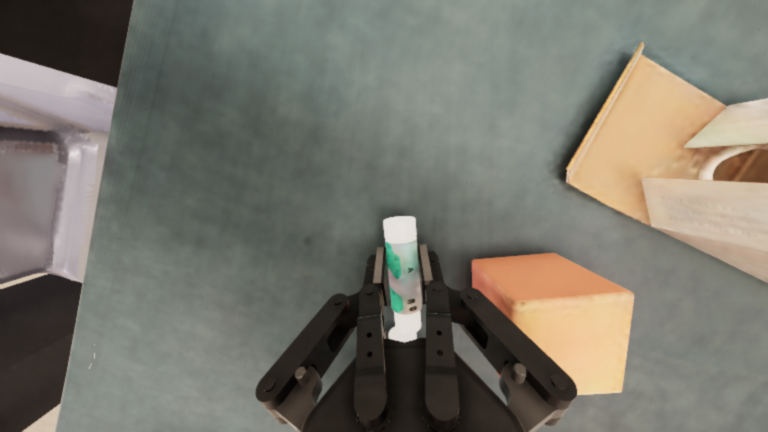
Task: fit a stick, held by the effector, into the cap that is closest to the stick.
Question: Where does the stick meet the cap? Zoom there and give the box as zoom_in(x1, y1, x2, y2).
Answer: zoom_in(340, 230, 500, 390)
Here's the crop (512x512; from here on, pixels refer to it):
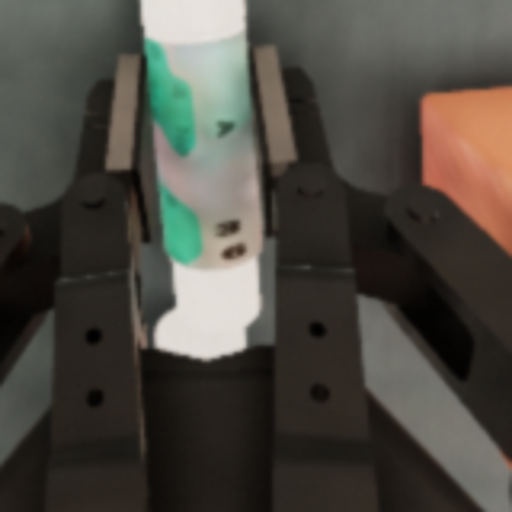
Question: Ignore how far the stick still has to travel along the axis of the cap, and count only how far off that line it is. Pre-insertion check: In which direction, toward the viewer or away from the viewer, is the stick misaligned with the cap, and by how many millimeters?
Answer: Toward the viewer, 11 mm
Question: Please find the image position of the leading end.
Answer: [218, 306]
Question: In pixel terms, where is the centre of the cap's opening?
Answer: [199, 331]
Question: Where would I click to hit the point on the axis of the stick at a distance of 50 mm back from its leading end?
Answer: [201, 111]
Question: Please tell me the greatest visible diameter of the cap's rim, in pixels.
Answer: 78 px
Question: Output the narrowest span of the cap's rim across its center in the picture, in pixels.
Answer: 53 px
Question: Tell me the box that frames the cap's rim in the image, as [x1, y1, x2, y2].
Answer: [161, 306, 238, 359]
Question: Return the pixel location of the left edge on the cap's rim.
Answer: [160, 333]
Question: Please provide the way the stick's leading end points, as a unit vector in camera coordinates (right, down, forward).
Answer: [0.09, 0.98, 0.17]
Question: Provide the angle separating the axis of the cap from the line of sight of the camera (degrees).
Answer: 52°
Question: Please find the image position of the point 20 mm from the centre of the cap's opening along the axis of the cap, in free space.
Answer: [194, 263]
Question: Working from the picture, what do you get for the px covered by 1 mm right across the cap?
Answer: 3.8
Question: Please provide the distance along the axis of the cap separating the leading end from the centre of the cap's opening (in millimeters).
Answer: 15 mm
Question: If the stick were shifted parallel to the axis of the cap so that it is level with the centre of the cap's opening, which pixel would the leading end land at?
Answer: [222, 361]
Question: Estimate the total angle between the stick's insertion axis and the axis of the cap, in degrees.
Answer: 2°
